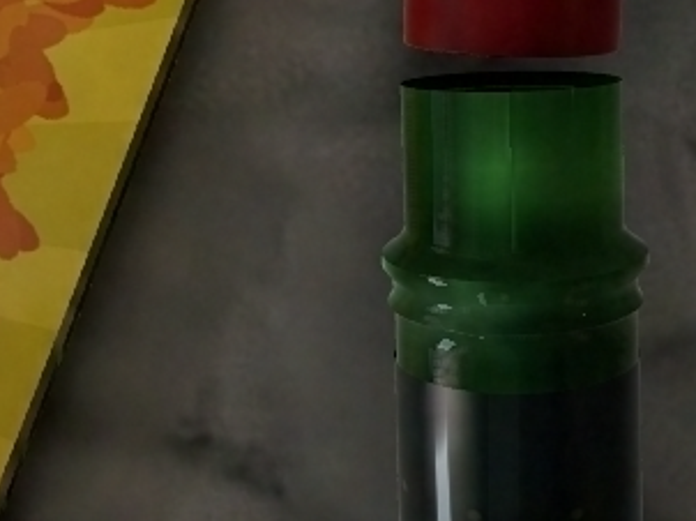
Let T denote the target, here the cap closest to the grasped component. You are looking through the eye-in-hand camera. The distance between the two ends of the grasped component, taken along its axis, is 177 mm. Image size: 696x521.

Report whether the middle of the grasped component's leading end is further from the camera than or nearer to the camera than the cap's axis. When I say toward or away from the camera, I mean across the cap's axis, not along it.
nearer

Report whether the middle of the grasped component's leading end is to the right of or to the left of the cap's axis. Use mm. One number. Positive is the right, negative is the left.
0.1

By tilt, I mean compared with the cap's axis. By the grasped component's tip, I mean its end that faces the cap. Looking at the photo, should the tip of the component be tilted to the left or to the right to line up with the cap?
To the right.

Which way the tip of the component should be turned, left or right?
It should be turned to the right.

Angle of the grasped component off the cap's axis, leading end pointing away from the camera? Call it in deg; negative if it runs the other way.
2.7
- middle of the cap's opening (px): [511, 44]
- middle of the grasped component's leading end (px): [510, 80]
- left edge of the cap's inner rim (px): [407, 40]
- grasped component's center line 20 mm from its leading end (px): [515, 274]
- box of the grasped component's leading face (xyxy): [400, 70, 622, 92]
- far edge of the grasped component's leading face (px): [511, 70]
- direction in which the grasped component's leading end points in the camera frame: [-0.03, -1.00, -0.09]
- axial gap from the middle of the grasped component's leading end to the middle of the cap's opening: 2.7 mm
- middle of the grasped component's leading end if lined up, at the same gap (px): [510, 68]
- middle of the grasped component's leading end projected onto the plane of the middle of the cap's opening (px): [511, 54]
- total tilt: 4.2 deg
